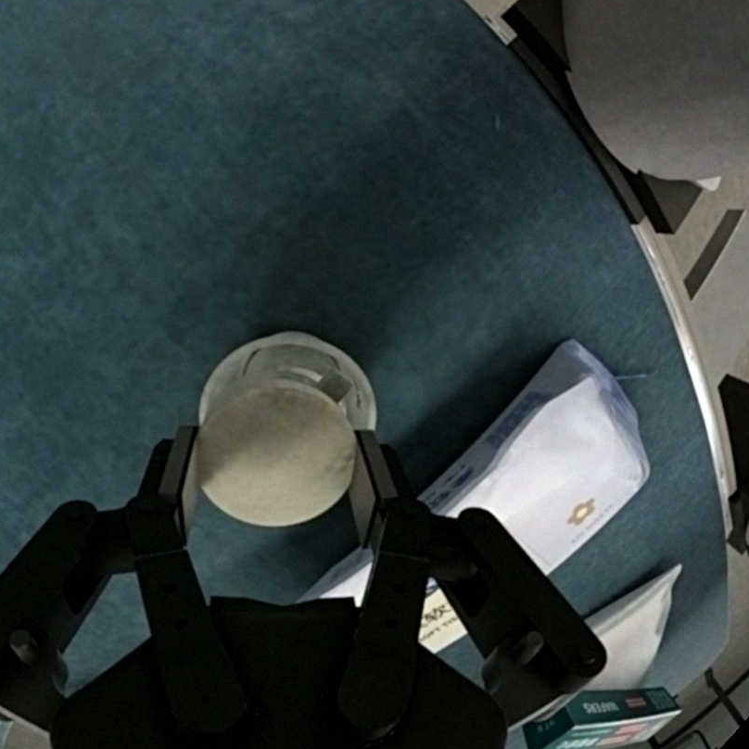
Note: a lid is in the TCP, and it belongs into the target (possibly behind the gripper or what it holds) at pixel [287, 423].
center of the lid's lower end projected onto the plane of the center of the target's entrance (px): (276, 416)

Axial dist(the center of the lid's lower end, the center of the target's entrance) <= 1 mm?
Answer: no
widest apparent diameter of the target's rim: 163 px
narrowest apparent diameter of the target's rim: 146 px
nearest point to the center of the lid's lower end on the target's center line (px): (286, 445)

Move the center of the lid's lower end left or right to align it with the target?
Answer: right
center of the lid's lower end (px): (274, 437)
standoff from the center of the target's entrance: 19.7 mm

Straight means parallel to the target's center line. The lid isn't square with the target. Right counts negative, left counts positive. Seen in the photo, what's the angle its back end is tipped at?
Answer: -4.0°
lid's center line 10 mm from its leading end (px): (275, 450)

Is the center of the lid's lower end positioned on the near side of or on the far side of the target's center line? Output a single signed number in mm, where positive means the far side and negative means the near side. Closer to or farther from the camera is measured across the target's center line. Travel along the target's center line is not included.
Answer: -3.0

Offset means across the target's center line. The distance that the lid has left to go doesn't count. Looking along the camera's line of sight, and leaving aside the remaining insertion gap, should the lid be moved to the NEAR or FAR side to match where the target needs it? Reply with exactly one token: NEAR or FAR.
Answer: FAR
